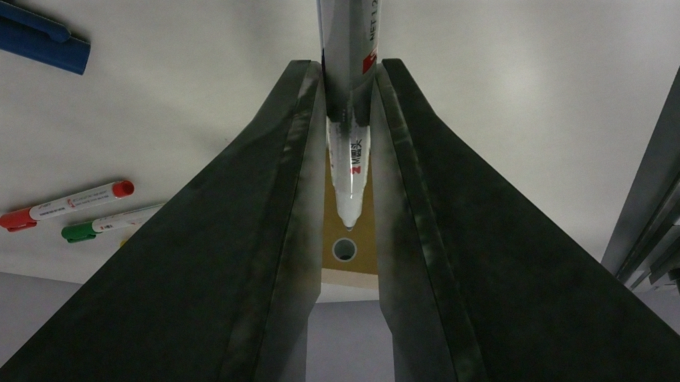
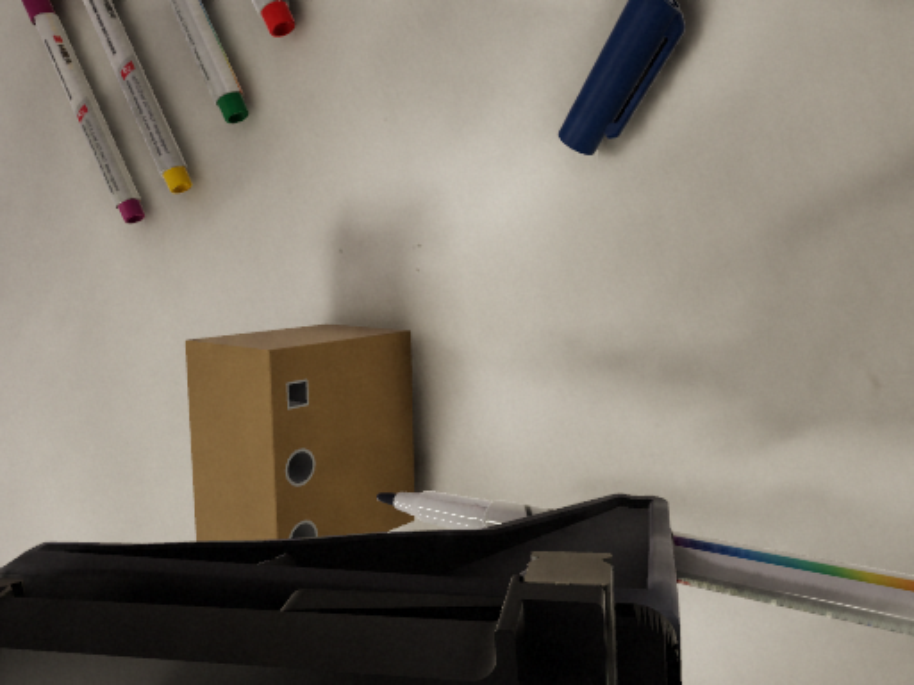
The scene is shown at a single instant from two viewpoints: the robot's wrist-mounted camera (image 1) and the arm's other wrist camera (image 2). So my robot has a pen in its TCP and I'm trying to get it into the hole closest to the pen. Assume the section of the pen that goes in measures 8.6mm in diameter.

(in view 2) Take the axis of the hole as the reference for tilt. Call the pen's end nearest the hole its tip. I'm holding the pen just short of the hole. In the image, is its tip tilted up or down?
Down
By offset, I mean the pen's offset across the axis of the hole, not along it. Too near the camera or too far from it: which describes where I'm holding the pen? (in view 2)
Too far from it.
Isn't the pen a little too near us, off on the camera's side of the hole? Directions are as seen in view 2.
No
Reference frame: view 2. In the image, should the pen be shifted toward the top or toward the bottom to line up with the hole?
Toward the top
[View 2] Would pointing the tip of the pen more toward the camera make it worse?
Yes
